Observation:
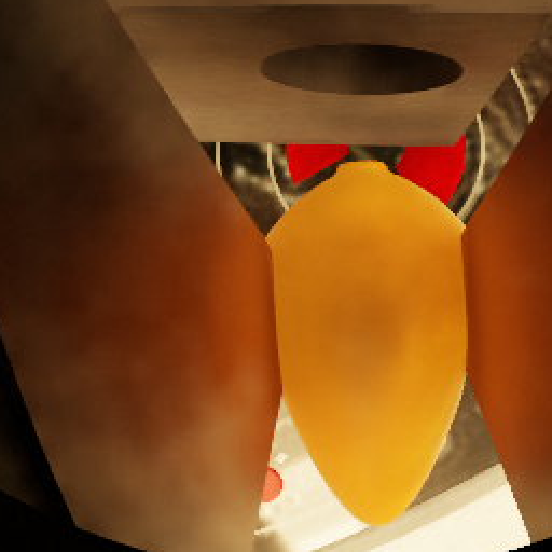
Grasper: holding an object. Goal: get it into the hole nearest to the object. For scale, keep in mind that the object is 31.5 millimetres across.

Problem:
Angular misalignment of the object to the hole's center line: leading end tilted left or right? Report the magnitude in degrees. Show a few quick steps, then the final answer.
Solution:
Leading end at (360, 161)
50 mm back along its center line: (379, 483)
If it were straight, that would be at (348, 483)
The difference has a component of 30.7 px right
At about 6.64 px/mm, that's 30.7 / 6.64 = 4.6 mm
Its tail end leans asin(4.6 / 50) = 5° that way, so its leading end points left
Answer: 5° left
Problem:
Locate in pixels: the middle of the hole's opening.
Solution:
(360, 73)
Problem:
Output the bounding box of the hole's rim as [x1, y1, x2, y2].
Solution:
[258, 43, 463, 95]
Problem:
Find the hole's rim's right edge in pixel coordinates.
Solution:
(462, 74)
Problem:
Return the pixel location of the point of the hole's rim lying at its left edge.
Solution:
(259, 71)
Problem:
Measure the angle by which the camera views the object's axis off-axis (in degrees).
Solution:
83
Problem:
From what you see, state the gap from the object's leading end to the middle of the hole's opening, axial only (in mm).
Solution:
14.2
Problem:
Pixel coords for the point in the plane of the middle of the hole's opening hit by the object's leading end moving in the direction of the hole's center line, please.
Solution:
(362, 70)
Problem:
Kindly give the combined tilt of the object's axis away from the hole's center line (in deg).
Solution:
5
